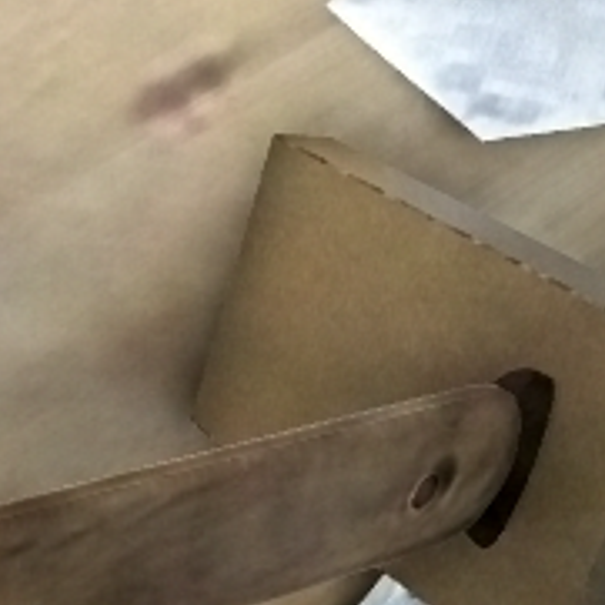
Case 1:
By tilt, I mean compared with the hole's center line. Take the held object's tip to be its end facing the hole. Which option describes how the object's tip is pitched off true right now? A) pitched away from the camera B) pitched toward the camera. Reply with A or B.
A
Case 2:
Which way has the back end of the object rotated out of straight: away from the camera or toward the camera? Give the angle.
Toward the camera, 5°
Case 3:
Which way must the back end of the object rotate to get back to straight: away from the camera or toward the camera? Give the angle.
Away from the camera, 5°
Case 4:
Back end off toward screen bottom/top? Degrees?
Toward screen bottom, 4°
